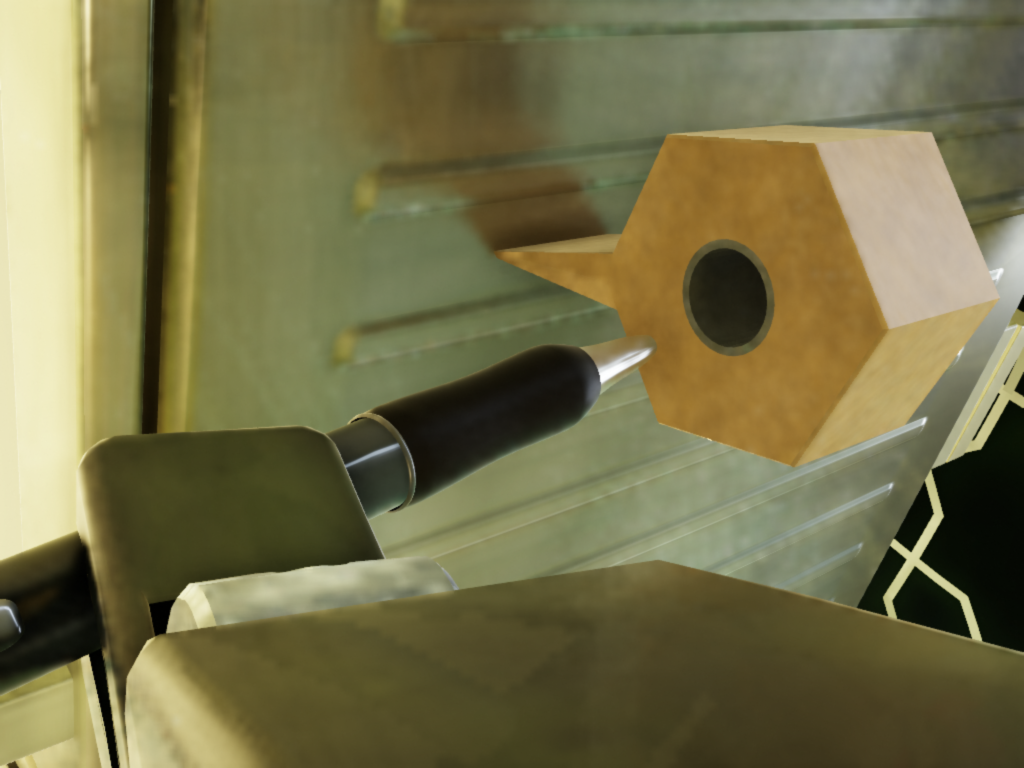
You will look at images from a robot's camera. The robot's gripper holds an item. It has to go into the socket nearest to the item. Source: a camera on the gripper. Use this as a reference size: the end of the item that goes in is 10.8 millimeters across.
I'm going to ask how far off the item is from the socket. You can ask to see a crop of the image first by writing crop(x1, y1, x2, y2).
crop(360, 110, 890, 640)
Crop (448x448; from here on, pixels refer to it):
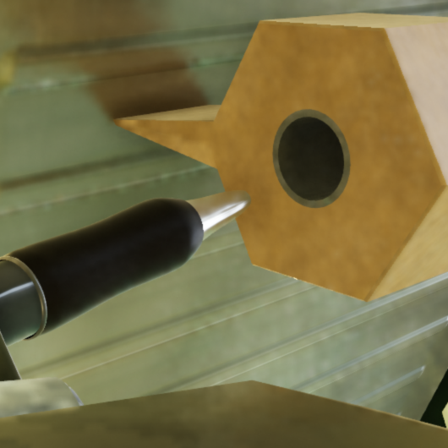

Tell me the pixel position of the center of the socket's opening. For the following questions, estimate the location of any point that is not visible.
(309, 159)

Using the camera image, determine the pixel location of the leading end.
(244, 198)

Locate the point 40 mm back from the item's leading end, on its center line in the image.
(63, 277)

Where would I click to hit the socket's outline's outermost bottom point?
(319, 200)

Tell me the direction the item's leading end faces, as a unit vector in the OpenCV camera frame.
[0.66, -0.28, 0.70]

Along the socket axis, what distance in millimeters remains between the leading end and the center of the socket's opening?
17 mm

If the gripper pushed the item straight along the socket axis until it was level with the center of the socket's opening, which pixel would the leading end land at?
(314, 181)

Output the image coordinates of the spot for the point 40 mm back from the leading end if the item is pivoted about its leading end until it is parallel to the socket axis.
(32, 250)

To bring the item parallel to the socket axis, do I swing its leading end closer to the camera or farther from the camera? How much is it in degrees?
Closer, 7°

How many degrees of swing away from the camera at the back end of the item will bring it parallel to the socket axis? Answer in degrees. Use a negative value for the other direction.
7

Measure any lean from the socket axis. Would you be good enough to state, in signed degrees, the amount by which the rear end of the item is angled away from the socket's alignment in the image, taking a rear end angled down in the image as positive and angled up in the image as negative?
+6°

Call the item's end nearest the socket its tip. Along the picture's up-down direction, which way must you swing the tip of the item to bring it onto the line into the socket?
Downward
